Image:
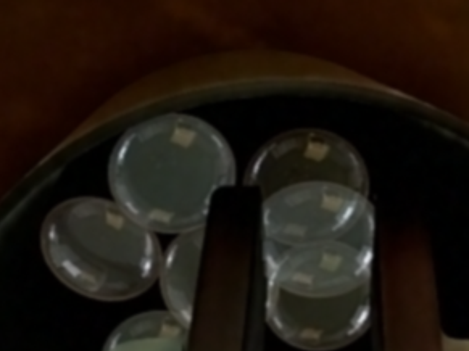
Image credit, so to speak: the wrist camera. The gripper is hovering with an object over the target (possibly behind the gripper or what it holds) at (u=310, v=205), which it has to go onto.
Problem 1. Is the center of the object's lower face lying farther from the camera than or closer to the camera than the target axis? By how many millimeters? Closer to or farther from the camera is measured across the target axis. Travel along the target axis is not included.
farther, 0.5 mm
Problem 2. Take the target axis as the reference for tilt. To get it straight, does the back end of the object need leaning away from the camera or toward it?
Toward the camera
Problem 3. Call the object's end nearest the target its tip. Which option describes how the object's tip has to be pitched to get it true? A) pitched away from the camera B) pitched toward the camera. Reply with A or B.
A
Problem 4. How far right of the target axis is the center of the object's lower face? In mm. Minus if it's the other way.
0.3
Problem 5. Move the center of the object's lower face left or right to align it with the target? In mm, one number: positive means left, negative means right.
0.3
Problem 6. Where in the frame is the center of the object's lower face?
(317, 224)
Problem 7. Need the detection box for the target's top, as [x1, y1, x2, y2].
[271, 169, 348, 238]
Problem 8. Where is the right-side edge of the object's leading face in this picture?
(380, 215)
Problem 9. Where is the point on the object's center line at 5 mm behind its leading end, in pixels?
(317, 247)
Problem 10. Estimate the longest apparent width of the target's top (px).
77 px
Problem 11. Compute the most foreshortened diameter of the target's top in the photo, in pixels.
68 px
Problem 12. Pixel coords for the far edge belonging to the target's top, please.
(319, 238)
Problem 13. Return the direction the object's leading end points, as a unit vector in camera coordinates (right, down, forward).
[0.09, -0.58, 0.81]
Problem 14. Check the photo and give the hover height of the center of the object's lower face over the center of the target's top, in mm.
5.3 mm
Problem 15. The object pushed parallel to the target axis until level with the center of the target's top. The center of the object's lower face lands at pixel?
(313, 207)
